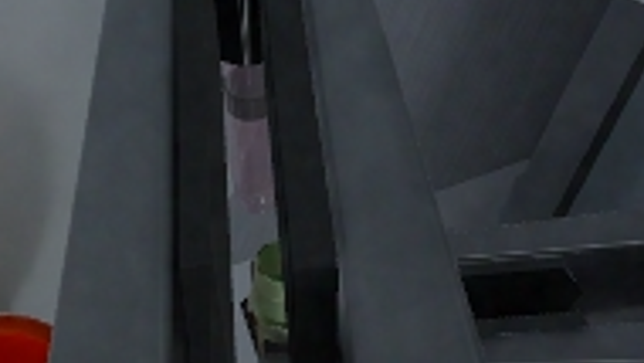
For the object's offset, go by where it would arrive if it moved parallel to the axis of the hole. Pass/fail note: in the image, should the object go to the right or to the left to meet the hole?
To the right
